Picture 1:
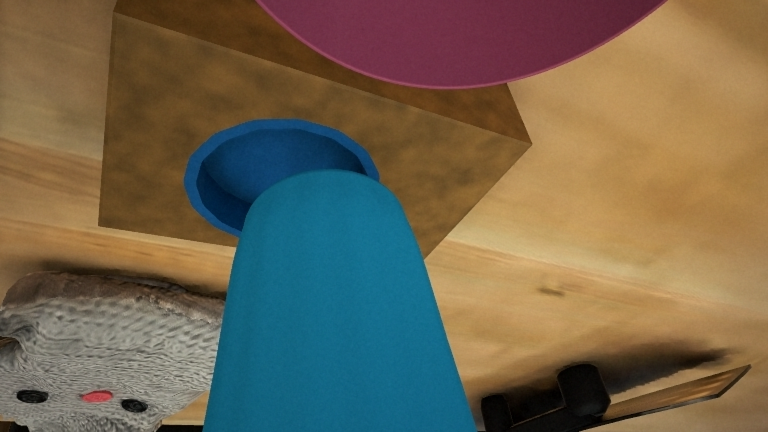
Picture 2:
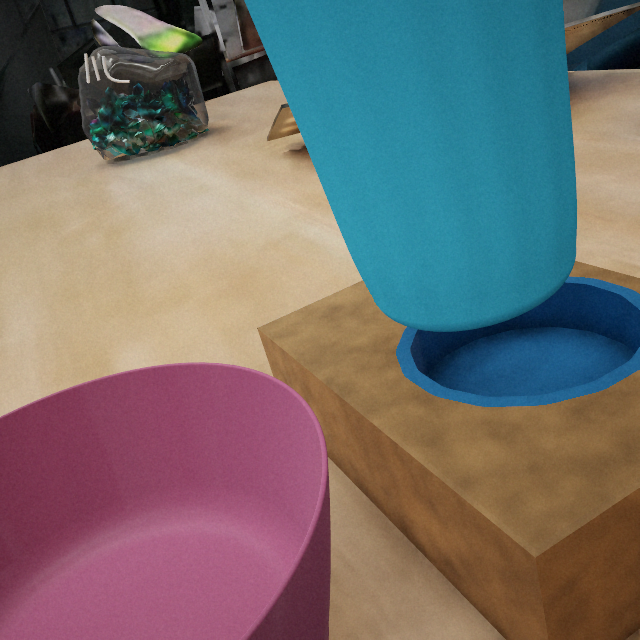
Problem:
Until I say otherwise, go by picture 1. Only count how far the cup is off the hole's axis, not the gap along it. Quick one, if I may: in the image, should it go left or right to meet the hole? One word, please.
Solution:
left
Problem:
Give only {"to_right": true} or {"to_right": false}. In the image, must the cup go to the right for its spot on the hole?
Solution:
{"to_right": false}
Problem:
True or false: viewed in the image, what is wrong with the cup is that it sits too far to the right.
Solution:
True
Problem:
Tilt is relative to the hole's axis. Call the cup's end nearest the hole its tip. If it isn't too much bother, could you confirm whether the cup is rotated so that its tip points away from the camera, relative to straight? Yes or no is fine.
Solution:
Yes
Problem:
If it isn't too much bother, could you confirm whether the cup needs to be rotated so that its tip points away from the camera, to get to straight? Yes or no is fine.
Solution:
No
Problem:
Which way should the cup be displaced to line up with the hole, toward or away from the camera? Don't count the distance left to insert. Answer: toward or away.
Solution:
toward
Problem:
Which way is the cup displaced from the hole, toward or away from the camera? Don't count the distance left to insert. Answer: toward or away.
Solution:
away
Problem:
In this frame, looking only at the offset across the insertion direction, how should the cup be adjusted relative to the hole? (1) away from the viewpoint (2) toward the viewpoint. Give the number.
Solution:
2
